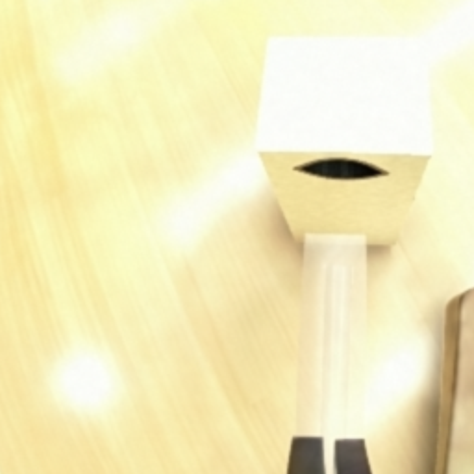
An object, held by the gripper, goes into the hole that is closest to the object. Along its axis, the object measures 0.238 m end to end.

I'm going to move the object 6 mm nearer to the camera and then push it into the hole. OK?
Not yet. Tilt the object's rear end 14° nearer to the camera, pivoting on its leading end. Then make that move, and guide it straight in.
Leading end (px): (335, 234)
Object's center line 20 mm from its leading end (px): (333, 323)
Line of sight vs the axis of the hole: 67°
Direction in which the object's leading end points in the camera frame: [0.02, -1.00, 0.01]
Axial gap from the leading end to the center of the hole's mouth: 13 mm
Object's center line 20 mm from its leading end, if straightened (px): (331, 324)
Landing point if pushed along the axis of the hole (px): (337, 179)
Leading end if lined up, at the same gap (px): (339, 227)
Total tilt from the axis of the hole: 14°
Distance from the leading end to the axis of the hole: 6 mm
